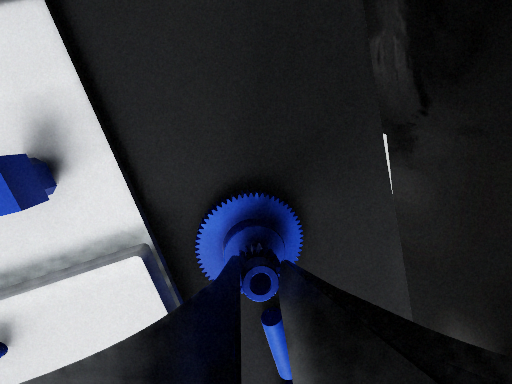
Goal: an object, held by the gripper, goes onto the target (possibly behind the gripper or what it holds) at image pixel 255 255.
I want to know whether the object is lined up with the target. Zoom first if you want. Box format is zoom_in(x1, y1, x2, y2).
zoom_in(190, 200, 320, 330)
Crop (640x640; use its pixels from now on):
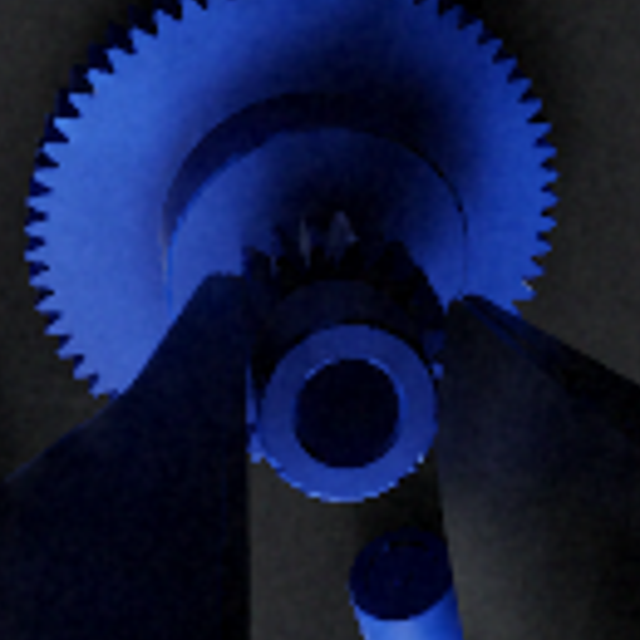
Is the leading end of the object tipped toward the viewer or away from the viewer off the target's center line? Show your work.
Leading end at [324, 321]
20 mm back along its center line: [348, 410]
If it were straight, that would be at [371, 452]
The difference has a component of 43.6 px toward the viewer
At about 10.03 px/mm, that's 43.6 / 10.03 = 4.3 mm
Its back end leans asin(4.3 / 20) = 12° that way, so its leading end points away from the viewer
Final answer: Away
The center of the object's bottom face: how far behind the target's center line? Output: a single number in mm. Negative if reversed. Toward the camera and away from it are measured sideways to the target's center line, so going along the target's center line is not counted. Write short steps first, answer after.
Leading end at [324, 321], target at [322, 271]
Gap along the axis ≈ 7.4 mm
Pushed straight on, it lands at [310, 283]
Its miss has a component of 7.5 px away from the viewer
Scale that way ≈ 8.17 px/mm
Offset = 7.5 / 8.17 = 0.9 mm
Final answer: +0.9
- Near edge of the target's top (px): [271, 136]
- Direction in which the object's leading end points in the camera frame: [-0.10, -0.04, 0.99]
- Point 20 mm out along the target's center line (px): [365, 382]
